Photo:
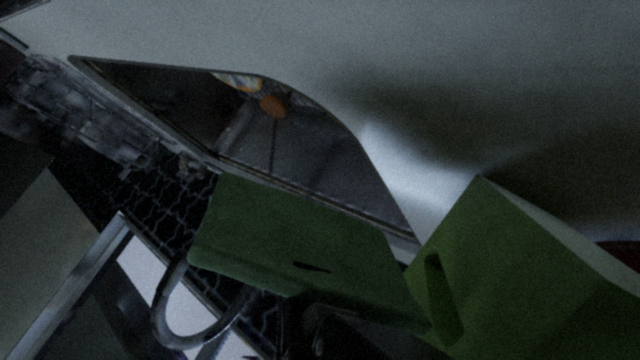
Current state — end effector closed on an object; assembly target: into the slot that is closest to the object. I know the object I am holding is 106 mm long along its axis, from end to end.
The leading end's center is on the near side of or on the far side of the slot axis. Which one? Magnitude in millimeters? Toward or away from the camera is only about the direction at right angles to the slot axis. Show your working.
Leading end at (398, 275), slot at (437, 289)
Gap along the axis ≈ 18.6 mm
Pushed straight in, it lands at (429, 294)
Its miss has a component of 4.5 px to the far side
Scale that way ≈ 0.83 px/mm
Offset = 4.5 / 0.83 = 5.4 mm
So: Far side, 5.4 mm
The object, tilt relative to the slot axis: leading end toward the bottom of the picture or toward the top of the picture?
Up
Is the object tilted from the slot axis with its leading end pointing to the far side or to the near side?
Far side
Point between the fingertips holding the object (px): (306, 275)
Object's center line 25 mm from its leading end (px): (359, 262)
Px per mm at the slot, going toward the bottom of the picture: 1.9
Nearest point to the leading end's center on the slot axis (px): (405, 270)
